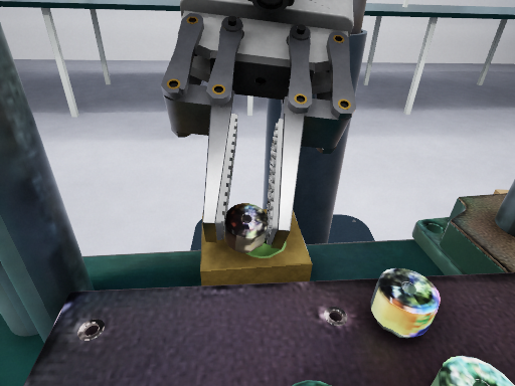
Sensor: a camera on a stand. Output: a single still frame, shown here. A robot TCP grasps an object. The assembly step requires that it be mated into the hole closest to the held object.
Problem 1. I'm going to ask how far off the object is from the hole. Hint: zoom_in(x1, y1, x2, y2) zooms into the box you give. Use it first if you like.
zoom_in(180, 160, 310, 290)
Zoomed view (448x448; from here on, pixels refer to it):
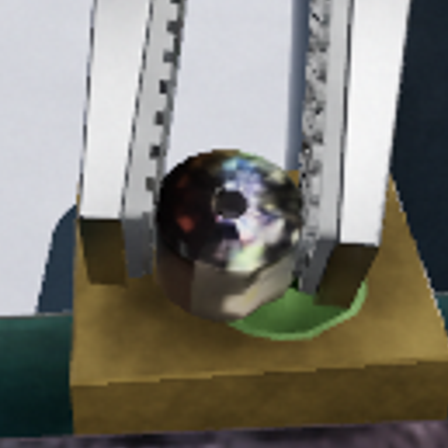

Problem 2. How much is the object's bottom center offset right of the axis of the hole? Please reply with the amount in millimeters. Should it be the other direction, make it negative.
-8.5

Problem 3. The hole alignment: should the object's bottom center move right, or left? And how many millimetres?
right, 8.5 mm

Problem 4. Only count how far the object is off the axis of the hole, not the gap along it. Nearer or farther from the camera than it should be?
nearer

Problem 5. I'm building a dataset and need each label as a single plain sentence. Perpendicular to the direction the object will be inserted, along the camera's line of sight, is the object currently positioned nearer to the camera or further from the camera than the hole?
It is positioned nearer to the camera.

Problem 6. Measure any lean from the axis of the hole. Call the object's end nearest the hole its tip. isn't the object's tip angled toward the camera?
no

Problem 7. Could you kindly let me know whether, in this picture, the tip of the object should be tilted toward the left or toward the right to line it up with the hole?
The tip should be tilted toward the right.

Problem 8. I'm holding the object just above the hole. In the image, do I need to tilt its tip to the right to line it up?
Yes
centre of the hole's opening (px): (283, 280)
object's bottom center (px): (221, 278)
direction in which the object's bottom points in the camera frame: [-0.10, 0.66, 0.74]
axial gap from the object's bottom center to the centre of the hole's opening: 4.0 mm
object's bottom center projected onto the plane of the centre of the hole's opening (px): (220, 301)
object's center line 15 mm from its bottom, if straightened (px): (221, 188)
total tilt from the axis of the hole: 16.2°
